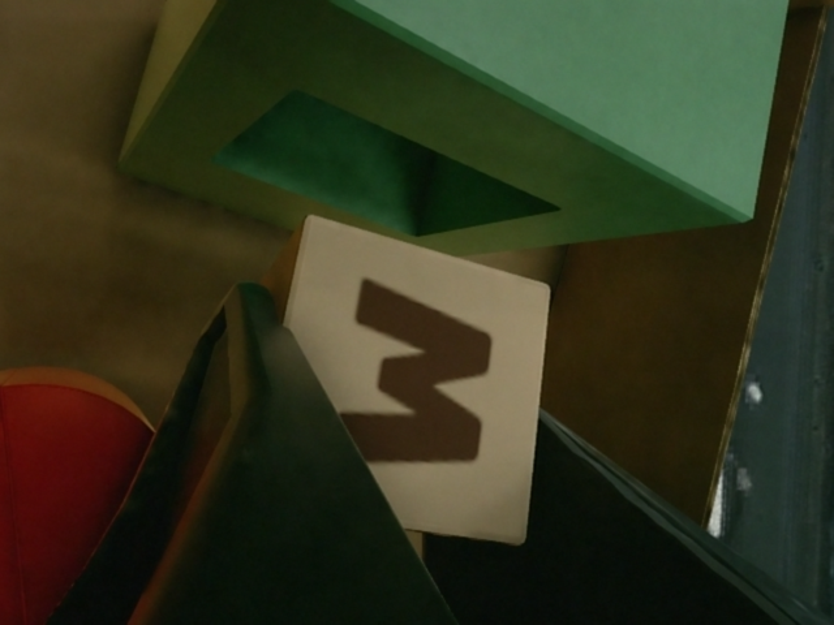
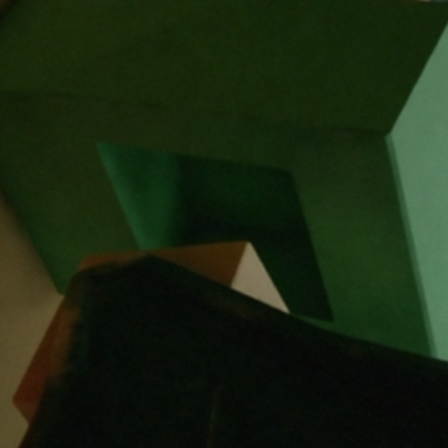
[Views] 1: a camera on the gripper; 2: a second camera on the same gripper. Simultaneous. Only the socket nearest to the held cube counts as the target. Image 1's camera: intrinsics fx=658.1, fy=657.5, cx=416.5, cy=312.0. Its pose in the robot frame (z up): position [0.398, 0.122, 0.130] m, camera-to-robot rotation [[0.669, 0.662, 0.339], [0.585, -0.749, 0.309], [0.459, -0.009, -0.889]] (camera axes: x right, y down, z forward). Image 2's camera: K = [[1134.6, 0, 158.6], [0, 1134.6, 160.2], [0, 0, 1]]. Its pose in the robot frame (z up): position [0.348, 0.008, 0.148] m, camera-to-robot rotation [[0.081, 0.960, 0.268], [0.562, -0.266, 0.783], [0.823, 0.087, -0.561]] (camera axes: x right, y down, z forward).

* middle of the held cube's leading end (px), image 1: (390, 282)
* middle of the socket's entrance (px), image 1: (372, 183)
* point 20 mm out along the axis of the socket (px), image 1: (337, 328)
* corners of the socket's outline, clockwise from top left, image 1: (207, 161), (295, 87), (565, 209), (415, 237)
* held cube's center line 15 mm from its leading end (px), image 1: (371, 395)
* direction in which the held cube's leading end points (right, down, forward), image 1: [0.15, -0.95, 0.27]
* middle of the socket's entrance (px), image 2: (215, 233)
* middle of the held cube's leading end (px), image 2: (202, 310)
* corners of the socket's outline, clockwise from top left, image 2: (93, 141), (290, 170), (335, 323), (154, 283)
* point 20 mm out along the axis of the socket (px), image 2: (160, 323)
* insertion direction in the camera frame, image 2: [0.46, -0.67, 0.58]
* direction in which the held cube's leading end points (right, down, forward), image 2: [0.32, -0.67, 0.67]
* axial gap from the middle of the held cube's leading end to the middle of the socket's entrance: 12.5 mm
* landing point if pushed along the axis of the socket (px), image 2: (235, 254)
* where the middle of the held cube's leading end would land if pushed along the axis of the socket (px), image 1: (411, 192)
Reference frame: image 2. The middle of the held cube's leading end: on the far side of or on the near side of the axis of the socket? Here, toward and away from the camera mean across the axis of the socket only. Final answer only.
far side
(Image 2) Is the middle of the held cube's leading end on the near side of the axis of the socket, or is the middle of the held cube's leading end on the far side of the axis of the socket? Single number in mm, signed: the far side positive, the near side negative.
2.5
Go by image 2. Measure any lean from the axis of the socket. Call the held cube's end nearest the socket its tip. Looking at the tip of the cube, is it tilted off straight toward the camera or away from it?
Away
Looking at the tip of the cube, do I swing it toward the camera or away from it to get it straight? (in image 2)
Toward
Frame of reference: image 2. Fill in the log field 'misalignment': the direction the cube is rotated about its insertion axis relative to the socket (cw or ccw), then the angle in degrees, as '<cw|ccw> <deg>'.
ccw 10
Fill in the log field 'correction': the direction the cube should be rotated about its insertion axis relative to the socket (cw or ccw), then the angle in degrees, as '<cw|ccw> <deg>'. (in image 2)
cw 10
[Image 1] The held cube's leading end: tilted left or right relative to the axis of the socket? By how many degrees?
left, 3 deg
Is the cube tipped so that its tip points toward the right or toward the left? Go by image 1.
Its tip points toward the left.
